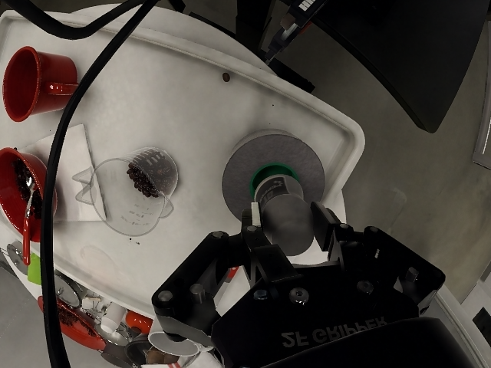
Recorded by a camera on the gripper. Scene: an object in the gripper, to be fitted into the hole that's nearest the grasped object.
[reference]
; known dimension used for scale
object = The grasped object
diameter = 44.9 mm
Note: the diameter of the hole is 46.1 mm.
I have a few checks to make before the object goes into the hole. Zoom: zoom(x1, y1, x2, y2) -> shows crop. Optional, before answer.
zoom(200, 150, 330, 280)
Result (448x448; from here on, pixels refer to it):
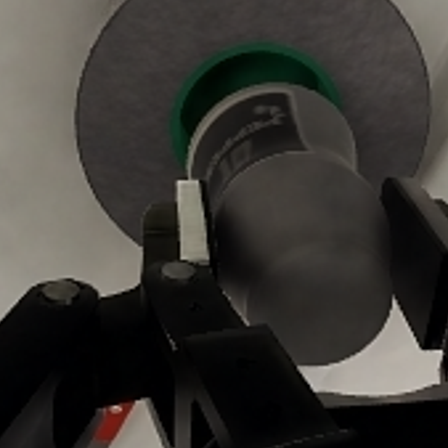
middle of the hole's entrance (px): [257, 127]
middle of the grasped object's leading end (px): [271, 163]
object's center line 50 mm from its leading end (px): [305, 260]
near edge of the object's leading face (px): [246, 86]
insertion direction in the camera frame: [0.00, -0.36, 0.93]
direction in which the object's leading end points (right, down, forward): [0.00, -0.34, 0.94]
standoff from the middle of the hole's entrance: 25 mm
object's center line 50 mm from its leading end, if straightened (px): [304, 265]
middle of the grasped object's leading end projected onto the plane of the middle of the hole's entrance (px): [260, 128]
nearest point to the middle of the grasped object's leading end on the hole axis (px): [269, 162]
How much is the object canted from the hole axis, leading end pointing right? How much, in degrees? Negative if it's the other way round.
-1
